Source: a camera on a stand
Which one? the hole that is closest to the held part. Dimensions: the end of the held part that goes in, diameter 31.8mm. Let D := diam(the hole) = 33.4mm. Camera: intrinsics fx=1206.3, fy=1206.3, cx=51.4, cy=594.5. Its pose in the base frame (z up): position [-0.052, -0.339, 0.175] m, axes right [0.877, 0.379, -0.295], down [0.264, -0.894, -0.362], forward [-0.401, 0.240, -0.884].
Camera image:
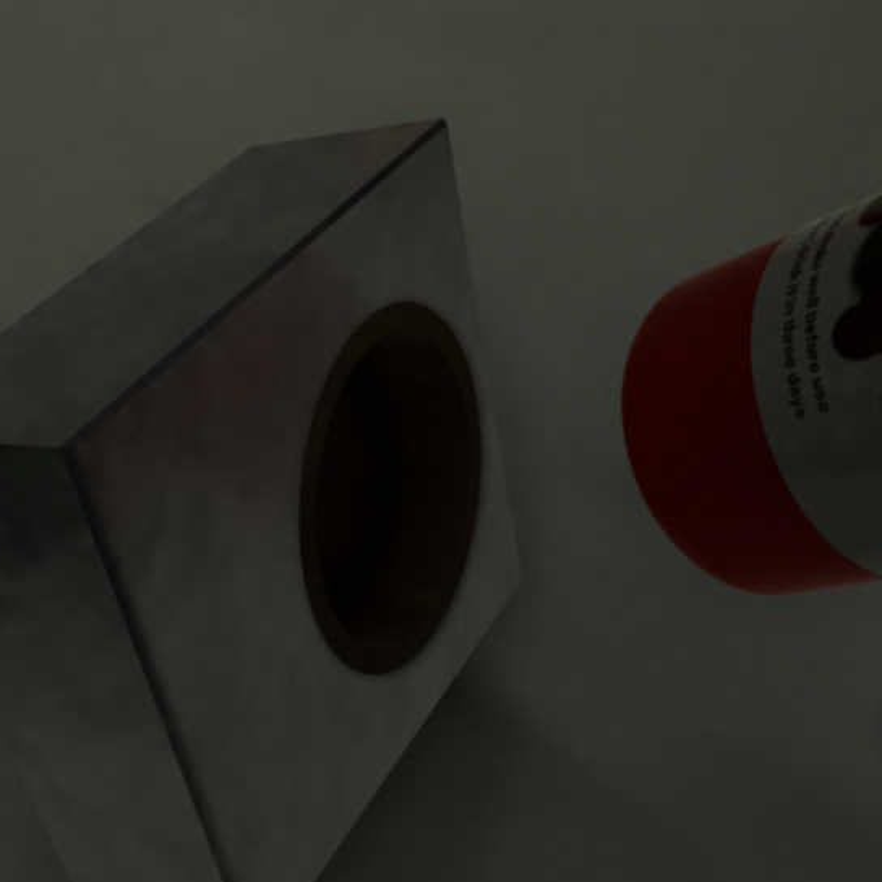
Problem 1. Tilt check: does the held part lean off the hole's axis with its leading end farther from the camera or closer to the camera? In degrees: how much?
22° farther
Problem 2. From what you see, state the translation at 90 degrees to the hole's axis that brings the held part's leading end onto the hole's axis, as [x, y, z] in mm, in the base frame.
[-2.7, -12.2, 7.5]
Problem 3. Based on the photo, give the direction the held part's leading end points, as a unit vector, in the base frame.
[-0.68, -0.08, -0.73]
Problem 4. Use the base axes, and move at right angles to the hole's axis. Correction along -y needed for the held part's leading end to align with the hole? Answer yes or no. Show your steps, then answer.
Move down in the image ≈ 6.8 mm, along [0.16, -0.88, -0.45]
Move farther from the camera ≈ -12.8 mm, along [0.30, 0.48, -0.82]
y: 6.8 × -0.88 + -12.8 × 0.48 = -12.1 mm
Answer: Yes
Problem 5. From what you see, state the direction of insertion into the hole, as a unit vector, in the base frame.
[-0.94, 0.00, -0.34]
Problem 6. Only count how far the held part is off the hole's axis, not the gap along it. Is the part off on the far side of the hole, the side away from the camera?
Yes
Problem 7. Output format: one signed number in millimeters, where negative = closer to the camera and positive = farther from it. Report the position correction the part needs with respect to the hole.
-12.8
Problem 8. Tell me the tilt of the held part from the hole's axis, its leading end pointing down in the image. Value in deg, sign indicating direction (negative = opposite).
17
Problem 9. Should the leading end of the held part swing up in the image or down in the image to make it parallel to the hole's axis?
Up
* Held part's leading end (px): [720, 441]
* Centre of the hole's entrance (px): [399, 491]
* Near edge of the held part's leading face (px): [613, 451]
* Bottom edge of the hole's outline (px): [385, 647]
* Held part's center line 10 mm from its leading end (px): [821, 411]
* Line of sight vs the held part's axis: 56°
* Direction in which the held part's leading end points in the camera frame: [-0.41, 0.15, 0.90]
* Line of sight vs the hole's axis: 63°
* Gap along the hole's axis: 26.7 mm
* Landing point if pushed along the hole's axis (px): [459, 432]
